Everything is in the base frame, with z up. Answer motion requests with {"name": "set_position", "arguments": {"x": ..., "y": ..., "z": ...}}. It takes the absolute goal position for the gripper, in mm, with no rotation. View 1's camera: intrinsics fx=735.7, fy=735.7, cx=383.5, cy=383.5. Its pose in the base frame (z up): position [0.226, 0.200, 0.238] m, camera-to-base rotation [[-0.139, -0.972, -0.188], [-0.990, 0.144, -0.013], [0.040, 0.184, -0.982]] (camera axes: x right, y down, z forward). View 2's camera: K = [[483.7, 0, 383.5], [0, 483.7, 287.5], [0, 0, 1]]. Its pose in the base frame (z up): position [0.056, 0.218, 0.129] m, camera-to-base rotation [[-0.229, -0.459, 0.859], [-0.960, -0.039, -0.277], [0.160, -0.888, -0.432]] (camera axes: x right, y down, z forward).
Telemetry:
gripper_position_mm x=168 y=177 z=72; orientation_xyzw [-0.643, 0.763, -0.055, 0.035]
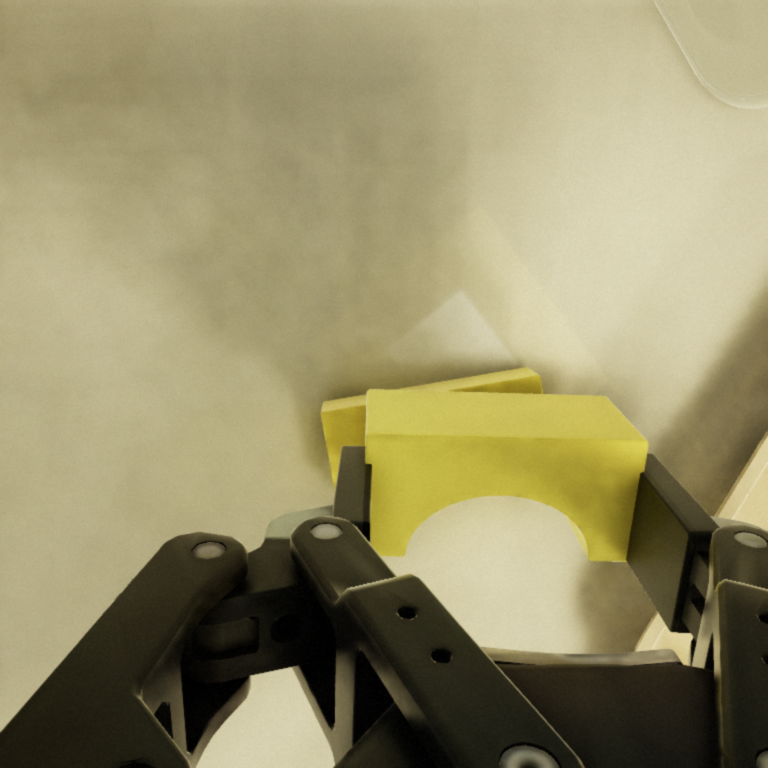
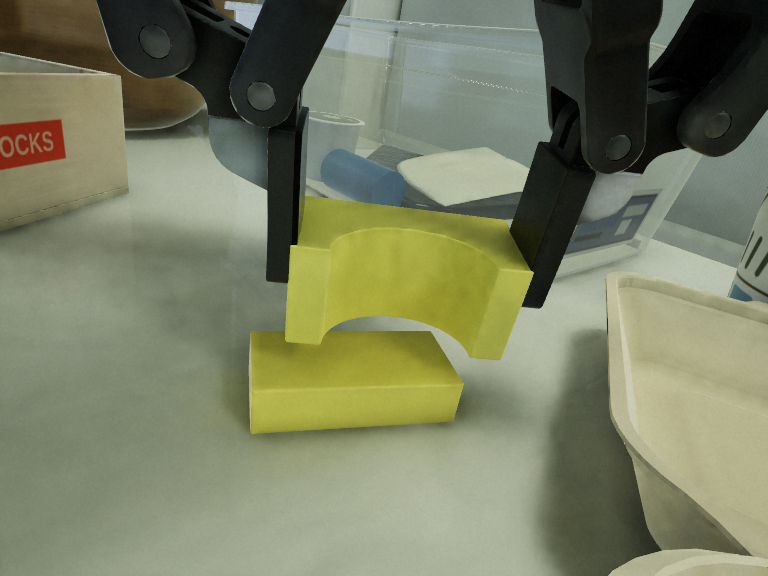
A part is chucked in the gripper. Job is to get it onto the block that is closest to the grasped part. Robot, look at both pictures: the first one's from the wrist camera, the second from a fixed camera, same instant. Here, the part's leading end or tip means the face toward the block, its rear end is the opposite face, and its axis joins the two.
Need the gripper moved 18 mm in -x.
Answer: {"name": "set_position", "arguments": {"x": 150, "y": 177, "z": 72}}

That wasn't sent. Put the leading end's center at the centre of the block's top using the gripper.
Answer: {"name": "set_position", "arguments": {"x": 166, "y": 187, "z": 60}}
